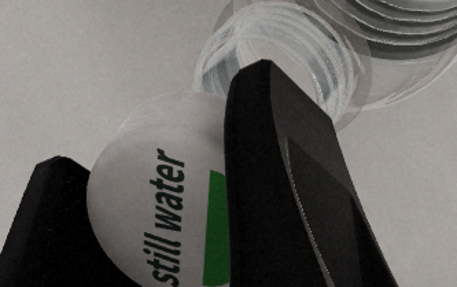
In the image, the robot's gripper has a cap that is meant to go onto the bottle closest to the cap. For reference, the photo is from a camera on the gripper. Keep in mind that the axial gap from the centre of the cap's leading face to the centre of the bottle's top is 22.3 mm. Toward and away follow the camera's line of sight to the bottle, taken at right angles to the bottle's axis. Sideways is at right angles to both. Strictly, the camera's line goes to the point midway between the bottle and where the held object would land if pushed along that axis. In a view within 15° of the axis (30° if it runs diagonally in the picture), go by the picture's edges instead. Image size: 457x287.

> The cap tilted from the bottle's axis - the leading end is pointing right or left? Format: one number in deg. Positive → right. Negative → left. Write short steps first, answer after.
Leading end at [203, 180]
10 mm back along its center line: [183, 214]
If it were straight, that would be at [176, 210]
The difference has a component of 7.1 px right
At about 6.72 px/mm, that's 7.1 / 6.72 = 1.1 mm
Its rear end leans asin(1.1 / 10) = 6° that way, so its leading end points left
So: -6

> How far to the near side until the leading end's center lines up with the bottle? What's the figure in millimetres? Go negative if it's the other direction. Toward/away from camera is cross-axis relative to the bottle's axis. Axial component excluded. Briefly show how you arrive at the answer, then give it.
Leading end at [203, 180], bottle at [255, 99]
Gap along the axis ≈ 22.3 mm
Pushed straight on, it lands at [253, 122]
Its miss has a component of 18.9 px to the far side
Scale that way ≈ 4.78 px/mm
Offset = 18.9 / 4.78 = 4.0 mm
So: 4.0
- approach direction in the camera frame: [0.42, -0.35, 0.84]
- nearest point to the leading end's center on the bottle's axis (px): [205, 155]
